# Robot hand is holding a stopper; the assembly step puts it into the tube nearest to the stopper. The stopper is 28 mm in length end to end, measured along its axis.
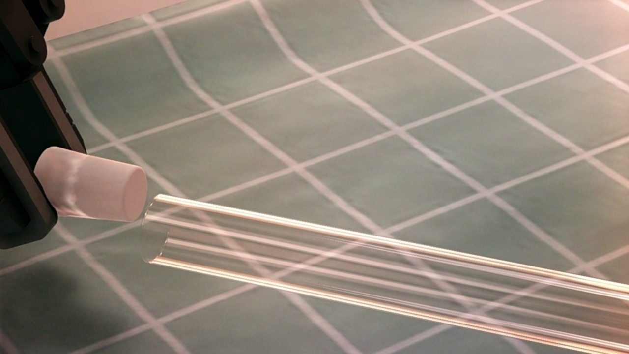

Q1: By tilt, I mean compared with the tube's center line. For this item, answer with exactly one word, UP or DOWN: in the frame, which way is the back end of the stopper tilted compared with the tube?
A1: DOWN
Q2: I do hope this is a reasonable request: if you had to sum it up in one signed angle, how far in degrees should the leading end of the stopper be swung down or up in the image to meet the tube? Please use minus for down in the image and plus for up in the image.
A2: -2°
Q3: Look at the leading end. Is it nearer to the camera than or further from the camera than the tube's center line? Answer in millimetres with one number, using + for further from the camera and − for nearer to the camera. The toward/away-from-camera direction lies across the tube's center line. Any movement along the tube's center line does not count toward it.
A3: -1
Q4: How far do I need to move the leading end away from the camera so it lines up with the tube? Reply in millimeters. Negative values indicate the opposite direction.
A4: 1
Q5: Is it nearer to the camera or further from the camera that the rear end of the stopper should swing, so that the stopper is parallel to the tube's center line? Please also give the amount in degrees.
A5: 1 degree nearer
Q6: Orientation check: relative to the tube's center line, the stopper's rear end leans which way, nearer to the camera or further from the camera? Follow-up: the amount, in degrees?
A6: 1 degree further
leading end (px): (136, 194)
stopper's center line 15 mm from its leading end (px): (88, 186)
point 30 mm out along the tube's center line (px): (58, 208)
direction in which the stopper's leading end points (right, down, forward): [0.93, 0.14, -0.33]
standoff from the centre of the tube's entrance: 7 mm
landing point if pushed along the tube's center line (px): (158, 198)
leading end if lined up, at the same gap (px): (131, 223)
